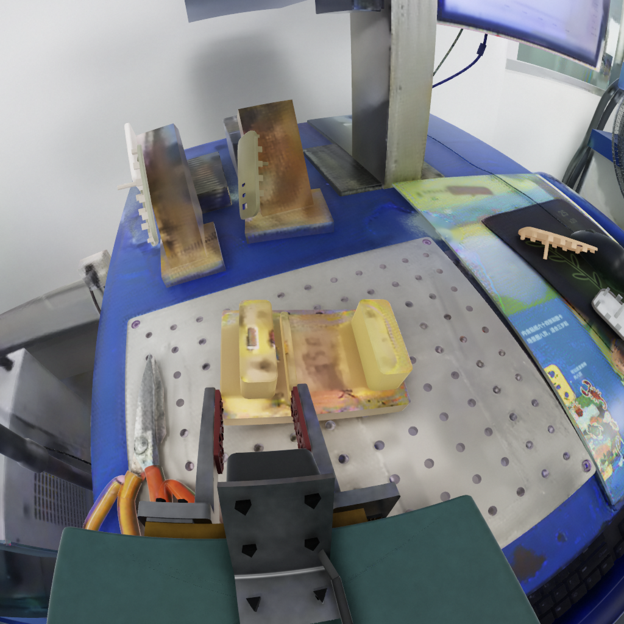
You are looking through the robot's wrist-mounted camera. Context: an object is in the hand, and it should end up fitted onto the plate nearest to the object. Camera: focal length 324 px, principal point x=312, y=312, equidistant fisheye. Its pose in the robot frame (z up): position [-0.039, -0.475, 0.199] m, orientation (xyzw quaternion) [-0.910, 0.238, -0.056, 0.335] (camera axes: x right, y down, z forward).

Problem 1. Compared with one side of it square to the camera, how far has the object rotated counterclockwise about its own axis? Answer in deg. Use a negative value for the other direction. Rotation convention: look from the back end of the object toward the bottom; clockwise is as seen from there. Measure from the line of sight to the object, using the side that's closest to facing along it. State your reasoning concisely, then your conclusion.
Across its bottom, its midline runs from x=221, y=369 to x=389, y=361
Square to the camera, that would run from x=228, y=339 to x=391, y=390
So it's rolled about 23° counterclockwise
Answer: 23

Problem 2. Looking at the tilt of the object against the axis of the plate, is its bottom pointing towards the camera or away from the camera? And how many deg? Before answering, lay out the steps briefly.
Bottom at x=309, y=366
30 mm back along its center line: x=318, y=339
If it were straight, that would be at x=306, y=339
The difference has a component of 0.2 px away from the camera
At about 1.47 px/mm, that's 0.2 / 1.47 = 0.1 mm
Its back end leans asin(0.1 / 30) = 0° that way
Answer: 0 degrees

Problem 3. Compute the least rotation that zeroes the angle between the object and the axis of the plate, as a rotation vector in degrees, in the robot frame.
[-5, -11, 0]

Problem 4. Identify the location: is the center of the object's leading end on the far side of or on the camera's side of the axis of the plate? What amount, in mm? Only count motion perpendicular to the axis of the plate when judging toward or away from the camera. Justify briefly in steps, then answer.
Bottom at x=309, y=366, plate at x=339, y=403
Gap along the axis ≈ 20.6 mm
Pushed straight on, it lands at x=311, y=381
Its miss has a component of 24.1 px away from the camera
Scale that way ≈ 1.33 px/mm
Offset = 24.1 / 1.33 = 18.1 mm
Answer: far side, 18.1 mm

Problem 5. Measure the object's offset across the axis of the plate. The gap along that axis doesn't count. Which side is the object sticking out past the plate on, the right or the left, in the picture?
left

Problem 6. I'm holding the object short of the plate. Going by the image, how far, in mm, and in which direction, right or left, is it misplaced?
17.5 mm, left

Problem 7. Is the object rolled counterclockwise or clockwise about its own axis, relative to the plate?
clockwise

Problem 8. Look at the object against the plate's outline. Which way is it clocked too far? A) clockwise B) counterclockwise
A

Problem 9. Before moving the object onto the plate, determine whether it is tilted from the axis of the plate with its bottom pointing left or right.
left

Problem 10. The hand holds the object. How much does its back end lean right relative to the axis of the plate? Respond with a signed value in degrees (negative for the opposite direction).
13

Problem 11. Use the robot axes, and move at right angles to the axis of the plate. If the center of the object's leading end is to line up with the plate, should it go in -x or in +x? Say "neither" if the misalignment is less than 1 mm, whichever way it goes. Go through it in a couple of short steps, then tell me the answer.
Move right ≈ 17.5 mm, along [0.90, -0.45, 0.00]
Move away from the camera ≈ -18.1 mm, along [0.45, 0.90, 0.00]
x: 17.5 × 0.9 + -18.1 × 0.45 = 7.6 mm
Answer: +x

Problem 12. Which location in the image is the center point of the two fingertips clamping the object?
x=256, y=398

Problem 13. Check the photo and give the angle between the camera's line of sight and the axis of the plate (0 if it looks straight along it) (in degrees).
23 degrees

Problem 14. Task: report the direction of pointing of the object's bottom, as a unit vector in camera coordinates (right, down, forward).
[-0.16, 0.64, 0.75]

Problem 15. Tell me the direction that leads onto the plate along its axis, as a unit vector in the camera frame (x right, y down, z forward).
[0.06, 0.64, 0.77]

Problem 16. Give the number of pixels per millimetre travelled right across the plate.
1.5
